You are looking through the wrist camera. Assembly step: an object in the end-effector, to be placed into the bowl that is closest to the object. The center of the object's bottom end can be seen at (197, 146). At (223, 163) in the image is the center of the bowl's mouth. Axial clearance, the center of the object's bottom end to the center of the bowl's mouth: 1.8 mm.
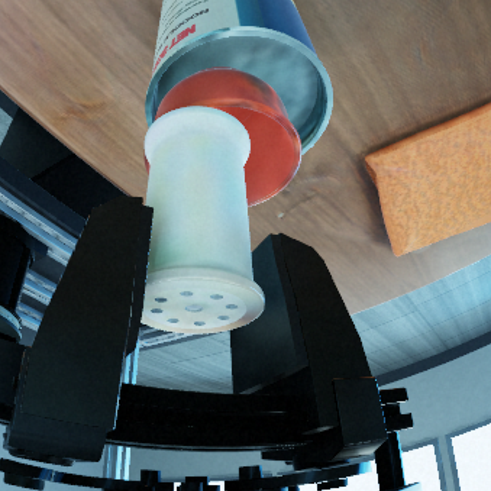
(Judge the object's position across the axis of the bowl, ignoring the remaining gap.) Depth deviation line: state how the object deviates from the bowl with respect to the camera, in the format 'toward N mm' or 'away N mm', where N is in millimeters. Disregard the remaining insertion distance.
toward 9.3 mm
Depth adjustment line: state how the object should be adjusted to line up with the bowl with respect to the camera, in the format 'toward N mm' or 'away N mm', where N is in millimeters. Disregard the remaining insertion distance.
away 9.3 mm
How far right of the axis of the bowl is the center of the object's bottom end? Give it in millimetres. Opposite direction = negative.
-7.4
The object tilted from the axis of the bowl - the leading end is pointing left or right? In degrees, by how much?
Right, 0.6°
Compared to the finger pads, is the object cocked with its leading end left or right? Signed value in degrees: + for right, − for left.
1.4
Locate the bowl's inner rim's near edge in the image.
(223, 107)
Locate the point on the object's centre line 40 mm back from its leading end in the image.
(194, 273)
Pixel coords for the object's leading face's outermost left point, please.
(145, 147)
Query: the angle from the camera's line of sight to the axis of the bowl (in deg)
46.3°
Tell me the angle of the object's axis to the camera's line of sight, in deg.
44.8°
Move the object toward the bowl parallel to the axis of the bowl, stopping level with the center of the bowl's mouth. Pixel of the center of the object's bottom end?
(197, 141)
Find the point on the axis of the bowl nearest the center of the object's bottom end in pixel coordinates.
(223, 168)
